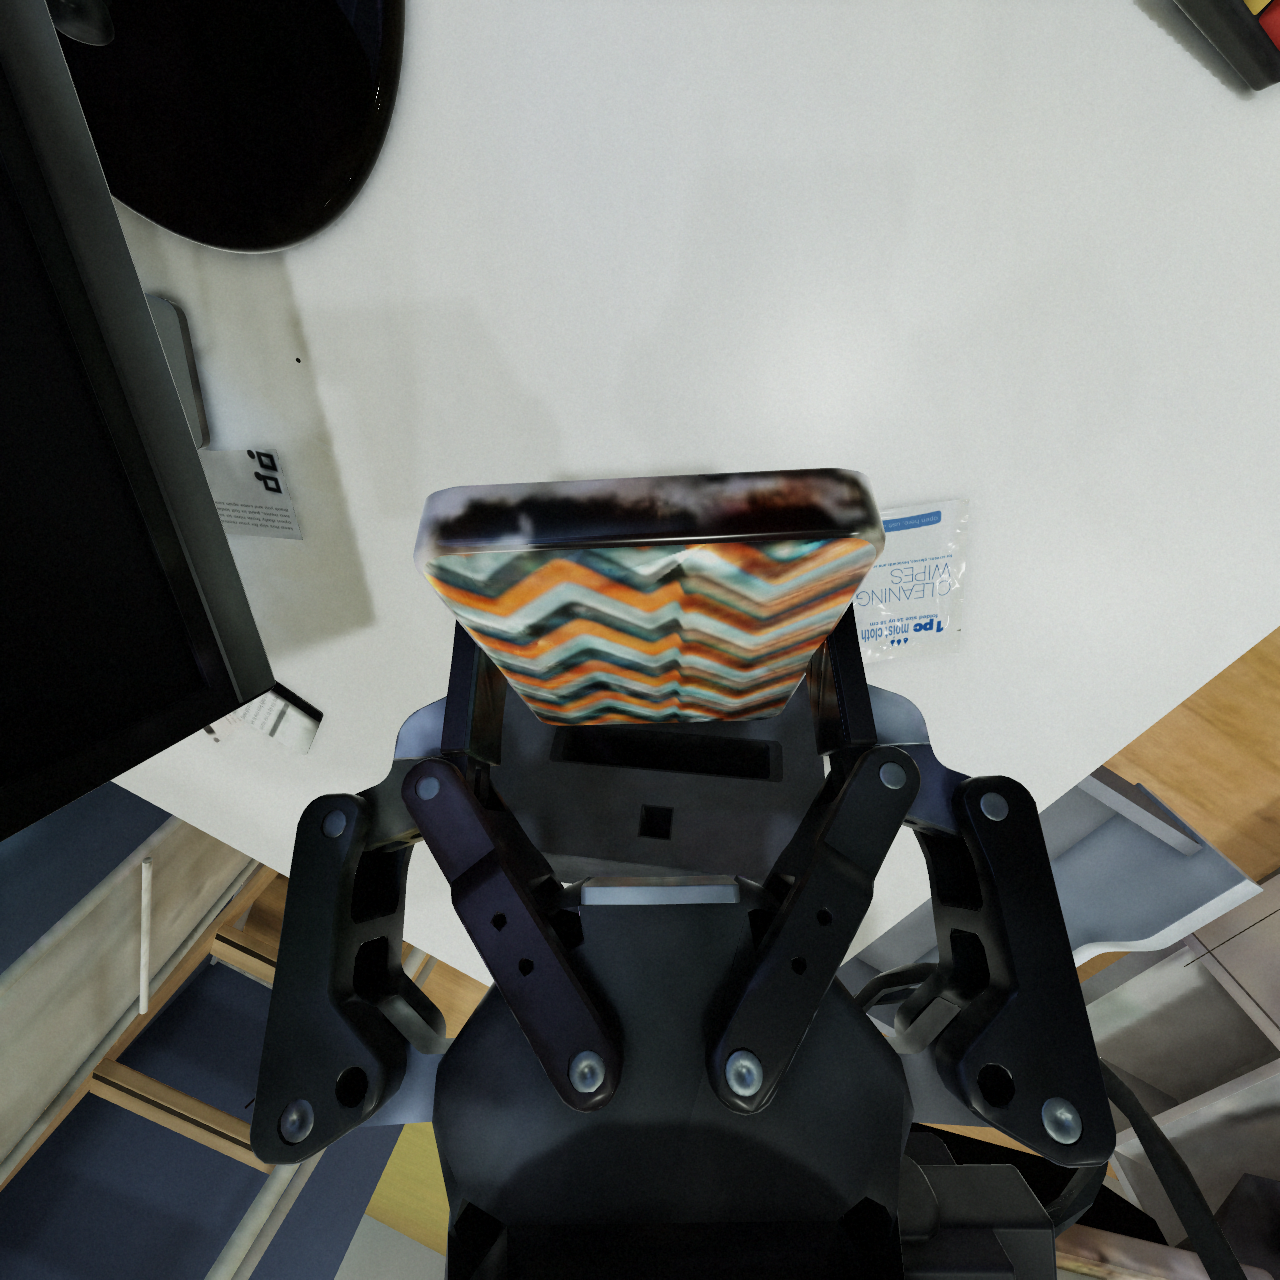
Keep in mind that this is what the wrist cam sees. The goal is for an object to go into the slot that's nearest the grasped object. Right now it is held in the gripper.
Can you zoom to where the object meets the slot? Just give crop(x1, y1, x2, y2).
crop(450, 230, 1110, 890)
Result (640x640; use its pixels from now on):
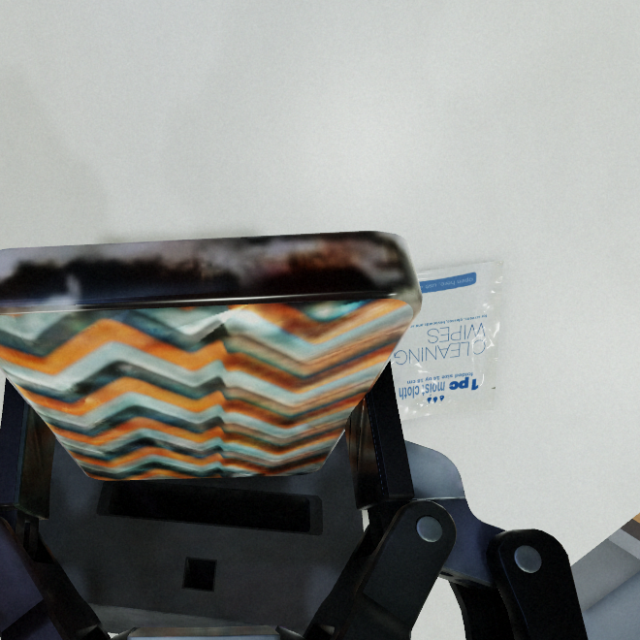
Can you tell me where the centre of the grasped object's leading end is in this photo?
(202, 459)
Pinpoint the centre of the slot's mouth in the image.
(207, 505)
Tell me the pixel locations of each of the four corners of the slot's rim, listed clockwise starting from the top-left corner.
(114, 480), (309, 496), (310, 532), (106, 513)
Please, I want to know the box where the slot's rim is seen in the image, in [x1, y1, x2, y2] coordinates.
[106, 480, 310, 532]
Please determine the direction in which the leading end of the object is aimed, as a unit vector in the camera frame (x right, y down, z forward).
[0.06, 0.42, 0.90]
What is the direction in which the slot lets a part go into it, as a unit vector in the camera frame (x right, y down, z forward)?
[0.08, 0.60, 0.79]
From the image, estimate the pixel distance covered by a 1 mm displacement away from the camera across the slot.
2.3
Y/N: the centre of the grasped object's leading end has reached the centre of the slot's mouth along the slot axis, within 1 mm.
no
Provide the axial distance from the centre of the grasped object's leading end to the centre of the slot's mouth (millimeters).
32.7
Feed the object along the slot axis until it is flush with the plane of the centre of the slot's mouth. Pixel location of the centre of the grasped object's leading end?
(206, 500)
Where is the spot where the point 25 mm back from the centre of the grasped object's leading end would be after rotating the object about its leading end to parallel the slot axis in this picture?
(197, 419)
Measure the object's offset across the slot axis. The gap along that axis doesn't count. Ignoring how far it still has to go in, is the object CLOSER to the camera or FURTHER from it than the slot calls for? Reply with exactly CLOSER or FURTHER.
FURTHER
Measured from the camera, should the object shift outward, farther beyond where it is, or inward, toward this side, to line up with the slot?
Inward
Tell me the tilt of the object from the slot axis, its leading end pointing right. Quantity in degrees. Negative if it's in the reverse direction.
-0.5
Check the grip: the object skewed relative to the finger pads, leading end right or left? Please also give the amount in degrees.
0.0 deg
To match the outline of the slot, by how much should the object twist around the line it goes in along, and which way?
Clockwise, 7.5°.
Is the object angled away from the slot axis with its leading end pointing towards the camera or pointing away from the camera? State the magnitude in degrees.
12.3 deg away
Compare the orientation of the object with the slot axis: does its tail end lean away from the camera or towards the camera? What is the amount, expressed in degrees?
12.3 deg towards
